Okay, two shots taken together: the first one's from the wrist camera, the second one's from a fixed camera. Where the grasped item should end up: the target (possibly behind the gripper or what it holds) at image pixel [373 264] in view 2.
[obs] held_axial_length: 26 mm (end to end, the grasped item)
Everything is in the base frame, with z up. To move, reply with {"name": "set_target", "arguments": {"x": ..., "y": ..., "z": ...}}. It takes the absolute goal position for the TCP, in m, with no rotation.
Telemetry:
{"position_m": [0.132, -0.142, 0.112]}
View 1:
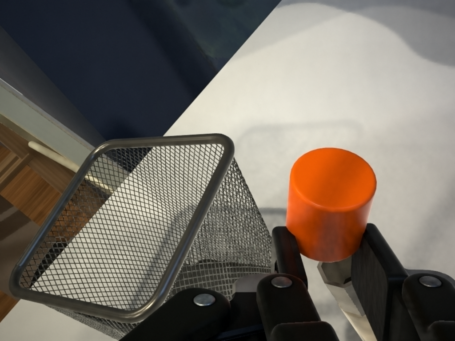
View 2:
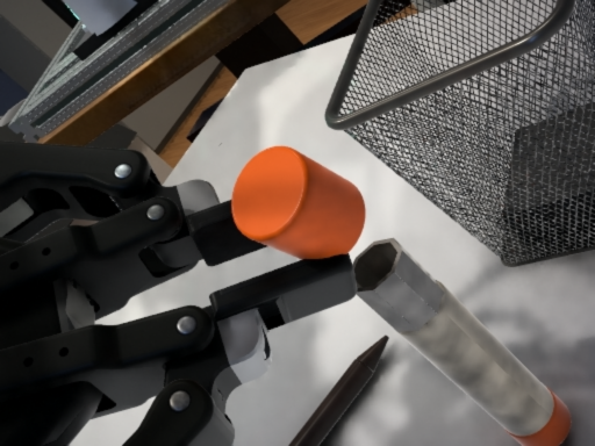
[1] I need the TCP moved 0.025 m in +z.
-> {"name": "set_target", "arguments": {"x": 0.132, "y": -0.142, "z": 0.137}}
